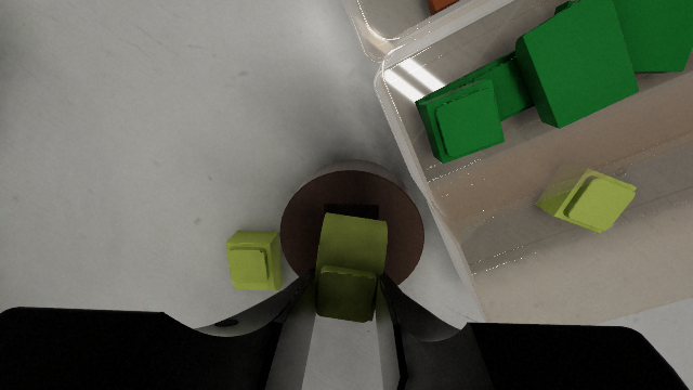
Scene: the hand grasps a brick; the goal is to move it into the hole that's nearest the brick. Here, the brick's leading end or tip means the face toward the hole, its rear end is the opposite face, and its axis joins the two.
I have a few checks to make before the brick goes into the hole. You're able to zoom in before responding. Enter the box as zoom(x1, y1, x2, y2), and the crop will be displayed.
zoom(260, 140, 430, 310)
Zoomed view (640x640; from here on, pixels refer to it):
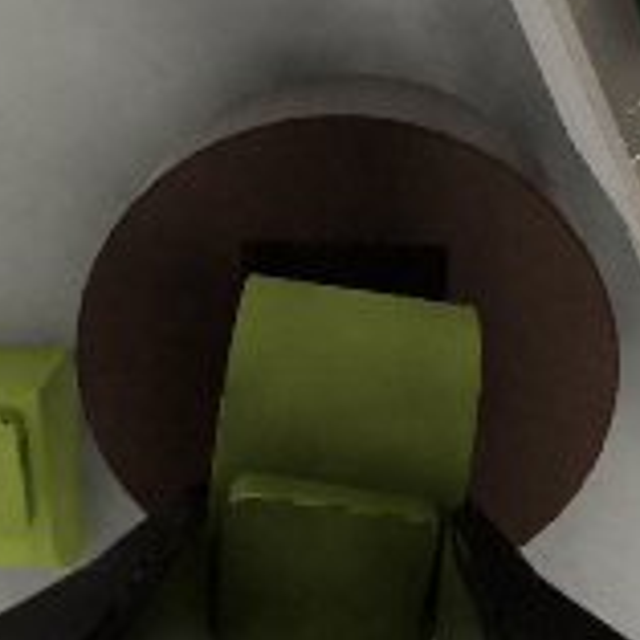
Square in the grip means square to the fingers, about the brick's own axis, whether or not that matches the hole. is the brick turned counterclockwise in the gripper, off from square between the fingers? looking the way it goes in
no
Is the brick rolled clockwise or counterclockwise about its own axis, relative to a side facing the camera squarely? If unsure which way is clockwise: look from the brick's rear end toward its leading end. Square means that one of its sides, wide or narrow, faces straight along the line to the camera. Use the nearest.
clockwise
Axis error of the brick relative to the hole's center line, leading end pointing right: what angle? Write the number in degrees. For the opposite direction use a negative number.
-1
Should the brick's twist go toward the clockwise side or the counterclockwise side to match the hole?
counterclockwise
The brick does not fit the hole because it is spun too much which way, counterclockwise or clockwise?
clockwise
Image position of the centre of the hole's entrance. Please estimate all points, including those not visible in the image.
(342, 380)
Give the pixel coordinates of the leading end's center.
(338, 439)
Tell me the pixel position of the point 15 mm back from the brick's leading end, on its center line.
(333, 500)
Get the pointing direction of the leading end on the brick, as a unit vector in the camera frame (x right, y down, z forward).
[0.05, -0.31, 0.95]
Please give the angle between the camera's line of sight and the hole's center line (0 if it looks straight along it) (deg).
29
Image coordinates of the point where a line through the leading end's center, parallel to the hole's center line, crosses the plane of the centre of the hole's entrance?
(344, 376)
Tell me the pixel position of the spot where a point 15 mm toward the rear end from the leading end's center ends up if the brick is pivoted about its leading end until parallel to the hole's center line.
(331, 502)
